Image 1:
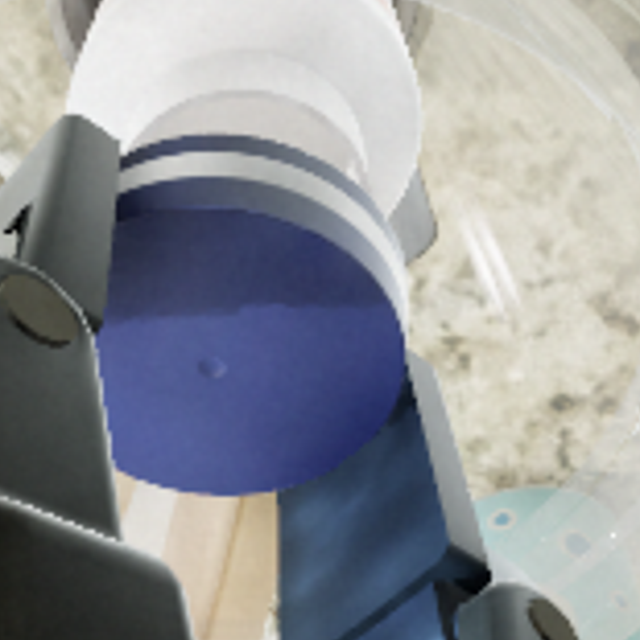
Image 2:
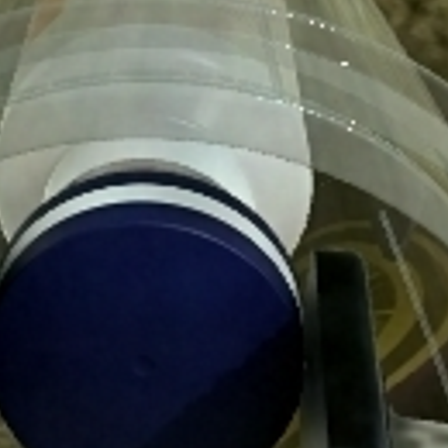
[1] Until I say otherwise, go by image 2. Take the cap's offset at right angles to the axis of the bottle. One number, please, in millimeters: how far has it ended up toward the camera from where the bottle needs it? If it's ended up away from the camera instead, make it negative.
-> +2.2 mm
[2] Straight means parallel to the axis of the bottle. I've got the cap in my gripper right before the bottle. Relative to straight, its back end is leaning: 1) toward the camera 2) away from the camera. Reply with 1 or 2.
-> 1
